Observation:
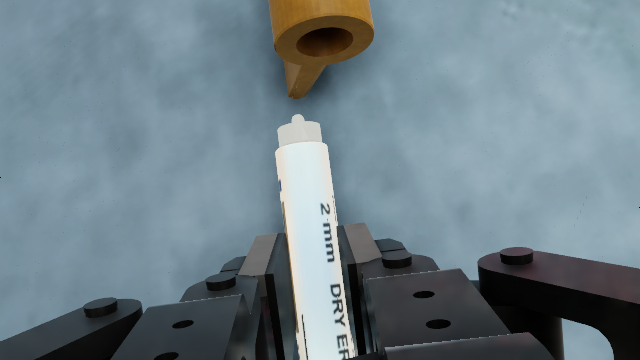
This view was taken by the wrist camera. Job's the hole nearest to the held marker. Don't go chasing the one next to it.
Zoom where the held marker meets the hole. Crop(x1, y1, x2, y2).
crop(130, 0, 470, 340)
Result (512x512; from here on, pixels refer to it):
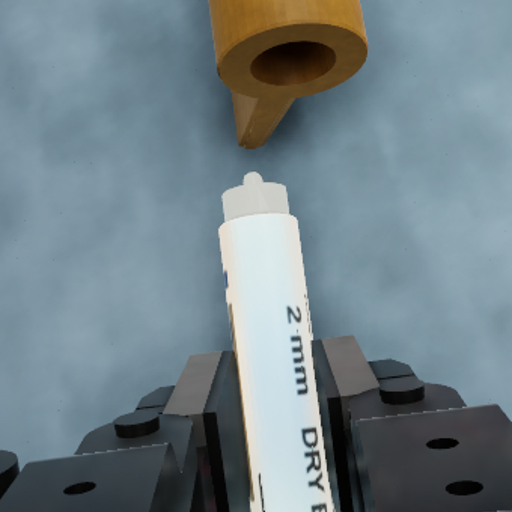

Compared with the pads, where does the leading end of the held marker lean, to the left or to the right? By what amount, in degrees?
0°

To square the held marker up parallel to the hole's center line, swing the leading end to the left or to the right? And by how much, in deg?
left, 1°

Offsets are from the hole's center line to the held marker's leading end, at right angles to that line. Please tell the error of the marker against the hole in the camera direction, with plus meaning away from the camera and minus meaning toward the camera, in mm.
+4.3 mm

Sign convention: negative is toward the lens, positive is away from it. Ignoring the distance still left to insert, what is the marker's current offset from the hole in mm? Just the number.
4.3

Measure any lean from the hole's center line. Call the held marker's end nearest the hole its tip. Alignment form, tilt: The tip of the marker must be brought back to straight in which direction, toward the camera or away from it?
The tip must be brought back 5° away from the camera.

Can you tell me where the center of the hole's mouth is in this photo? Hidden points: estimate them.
(293, 64)

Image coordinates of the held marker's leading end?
(251, 172)

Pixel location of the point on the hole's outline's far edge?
(295, 84)

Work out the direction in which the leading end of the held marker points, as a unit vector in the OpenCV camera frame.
[-0.12, -0.98, 0.18]

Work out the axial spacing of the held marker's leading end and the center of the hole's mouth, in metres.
0.0164 m

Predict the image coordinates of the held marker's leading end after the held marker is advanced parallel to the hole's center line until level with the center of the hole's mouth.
(239, 84)

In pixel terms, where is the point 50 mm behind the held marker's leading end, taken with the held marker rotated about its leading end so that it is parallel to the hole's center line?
(292, 473)
